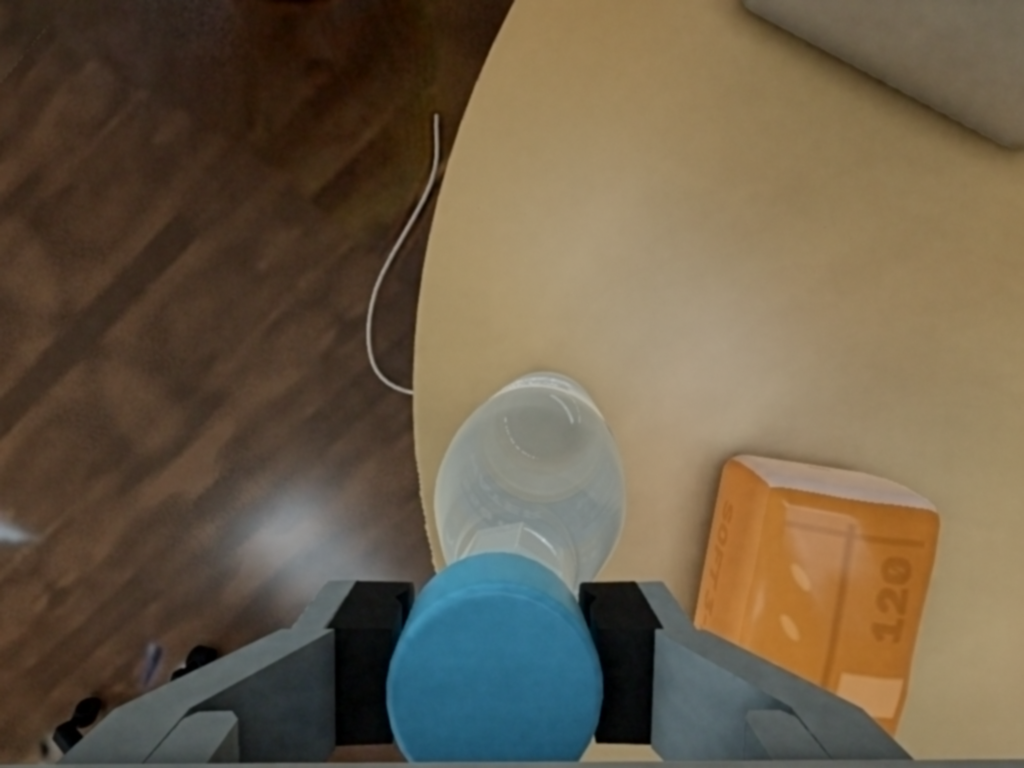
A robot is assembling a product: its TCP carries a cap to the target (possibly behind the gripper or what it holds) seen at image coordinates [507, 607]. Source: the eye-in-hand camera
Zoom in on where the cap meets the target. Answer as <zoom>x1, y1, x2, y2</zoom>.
<zoom>330, 428, 670, 768</zoom>
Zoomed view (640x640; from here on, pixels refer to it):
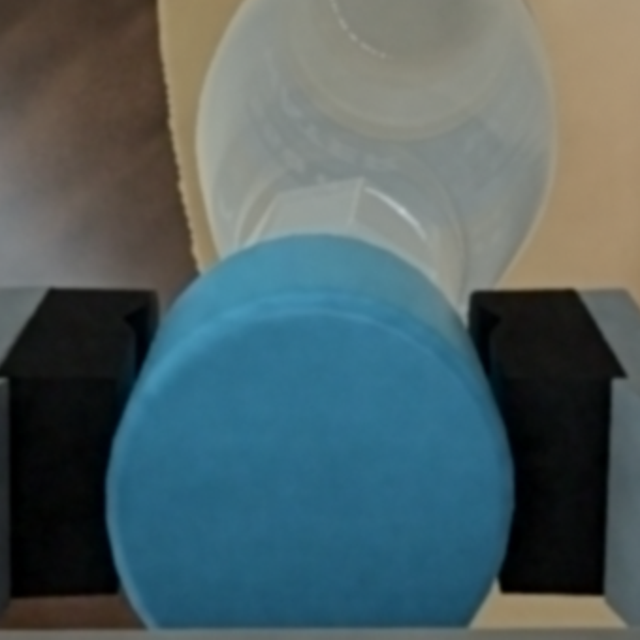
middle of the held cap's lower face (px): [312, 398]
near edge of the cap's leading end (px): [346, 230]
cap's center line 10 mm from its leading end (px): [311, 464]
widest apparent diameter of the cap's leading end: 344 px
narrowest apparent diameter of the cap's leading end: 335 px
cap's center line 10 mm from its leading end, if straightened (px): [294, 476]
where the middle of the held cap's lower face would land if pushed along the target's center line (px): [325, 341]

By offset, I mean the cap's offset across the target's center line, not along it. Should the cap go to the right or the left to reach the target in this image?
The right

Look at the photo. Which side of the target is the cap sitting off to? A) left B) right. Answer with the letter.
A

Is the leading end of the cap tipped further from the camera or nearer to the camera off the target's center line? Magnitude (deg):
further, 7°

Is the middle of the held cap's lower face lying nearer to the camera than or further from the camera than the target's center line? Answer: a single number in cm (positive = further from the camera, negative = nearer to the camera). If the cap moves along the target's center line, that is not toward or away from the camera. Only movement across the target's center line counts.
0.05

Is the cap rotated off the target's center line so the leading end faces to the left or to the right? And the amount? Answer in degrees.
left, 6°

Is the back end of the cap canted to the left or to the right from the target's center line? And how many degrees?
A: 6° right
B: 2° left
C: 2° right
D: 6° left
A
